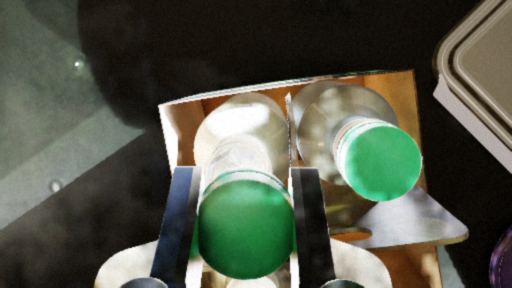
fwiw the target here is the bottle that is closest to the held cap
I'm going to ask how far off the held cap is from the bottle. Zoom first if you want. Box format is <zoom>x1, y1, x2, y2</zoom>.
<zoom>170, 138, 320, 288</zoom>
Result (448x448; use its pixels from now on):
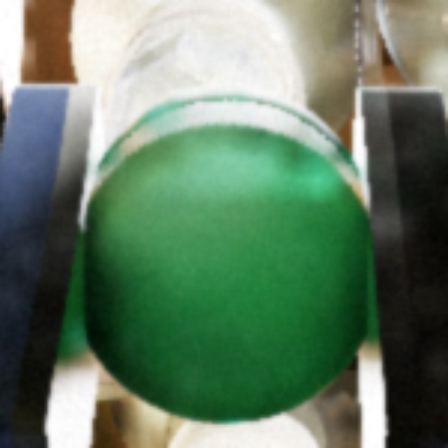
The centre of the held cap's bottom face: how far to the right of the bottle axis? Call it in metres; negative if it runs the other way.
0.0052
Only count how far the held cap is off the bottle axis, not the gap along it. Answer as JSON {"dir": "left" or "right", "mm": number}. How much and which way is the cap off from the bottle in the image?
{"dir": "right", "mm": 5.2}
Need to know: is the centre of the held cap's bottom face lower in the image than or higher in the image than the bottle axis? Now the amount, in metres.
Lower, 0.0004 m
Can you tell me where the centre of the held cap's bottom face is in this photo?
x=228, y=217
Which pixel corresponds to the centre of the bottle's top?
x=193, y=139
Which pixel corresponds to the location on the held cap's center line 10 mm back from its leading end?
x=226, y=251
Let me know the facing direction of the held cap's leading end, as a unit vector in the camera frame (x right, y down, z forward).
[0.00, -0.15, 0.99]
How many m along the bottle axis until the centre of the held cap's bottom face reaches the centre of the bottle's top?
Hard to tell when looking along the axis: about 0.0200 to 0.0360 m. A side view would help.
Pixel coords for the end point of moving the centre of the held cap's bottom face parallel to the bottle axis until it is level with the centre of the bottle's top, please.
x=239, y=142
